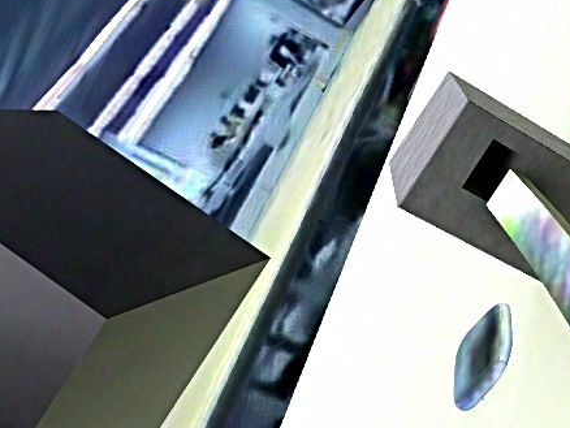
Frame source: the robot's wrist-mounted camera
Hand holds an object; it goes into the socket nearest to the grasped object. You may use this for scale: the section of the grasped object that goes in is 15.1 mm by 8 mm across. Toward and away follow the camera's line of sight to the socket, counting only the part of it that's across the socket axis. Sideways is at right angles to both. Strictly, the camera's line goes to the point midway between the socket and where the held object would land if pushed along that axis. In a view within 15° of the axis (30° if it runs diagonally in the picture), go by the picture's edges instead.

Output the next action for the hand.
Tilt the object's rear end 4.5° to the left and 6.4° toward the viewer, pivoting on its leading end. Move the object 6.1 mm toward the viewer. Then push it straight in.
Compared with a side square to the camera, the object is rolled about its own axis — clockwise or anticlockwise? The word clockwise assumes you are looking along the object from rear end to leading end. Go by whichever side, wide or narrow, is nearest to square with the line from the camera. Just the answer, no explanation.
anticlockwise
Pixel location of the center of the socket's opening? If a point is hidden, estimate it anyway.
[493, 172]
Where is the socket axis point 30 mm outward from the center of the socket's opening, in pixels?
[509, 200]
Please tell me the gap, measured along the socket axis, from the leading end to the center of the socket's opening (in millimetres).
7.3
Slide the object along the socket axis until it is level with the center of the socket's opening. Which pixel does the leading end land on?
[503, 185]
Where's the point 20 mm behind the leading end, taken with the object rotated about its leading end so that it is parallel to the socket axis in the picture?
[518, 211]
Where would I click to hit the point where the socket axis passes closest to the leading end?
[496, 178]
